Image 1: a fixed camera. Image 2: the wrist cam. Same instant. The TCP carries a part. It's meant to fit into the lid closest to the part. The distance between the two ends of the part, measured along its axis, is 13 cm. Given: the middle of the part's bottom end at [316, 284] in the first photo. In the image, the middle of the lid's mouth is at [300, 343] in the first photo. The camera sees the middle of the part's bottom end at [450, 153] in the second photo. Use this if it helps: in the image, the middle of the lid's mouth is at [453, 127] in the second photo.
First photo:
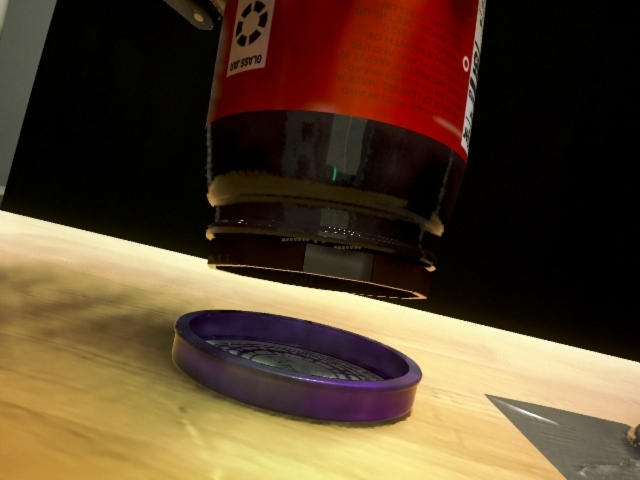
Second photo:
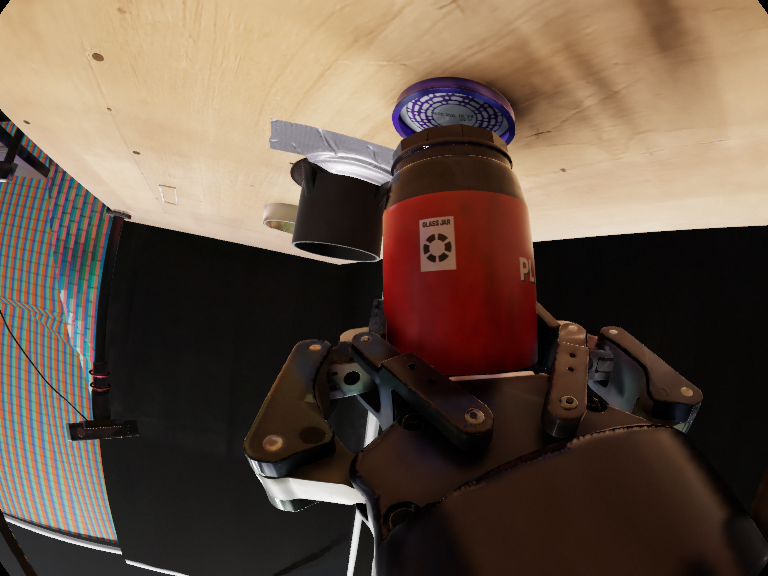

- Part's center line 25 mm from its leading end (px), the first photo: [328, 194]
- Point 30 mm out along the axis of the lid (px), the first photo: [324, 234]
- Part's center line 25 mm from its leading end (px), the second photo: [454, 197]
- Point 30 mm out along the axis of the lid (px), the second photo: [448, 176]
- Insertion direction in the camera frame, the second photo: [0.15, -0.99, 0.07]
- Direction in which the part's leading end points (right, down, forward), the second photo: [-0.02, -1.00, 0.09]
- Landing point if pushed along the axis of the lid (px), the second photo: [452, 128]
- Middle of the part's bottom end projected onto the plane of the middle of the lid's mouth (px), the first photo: [303, 343]

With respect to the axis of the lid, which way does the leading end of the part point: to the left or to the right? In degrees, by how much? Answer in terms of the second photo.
10° left

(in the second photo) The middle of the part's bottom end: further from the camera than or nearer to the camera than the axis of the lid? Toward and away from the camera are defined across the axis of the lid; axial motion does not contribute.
Further

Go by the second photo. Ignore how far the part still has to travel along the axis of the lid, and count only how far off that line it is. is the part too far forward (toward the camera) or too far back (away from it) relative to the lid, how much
too far back, 1 mm
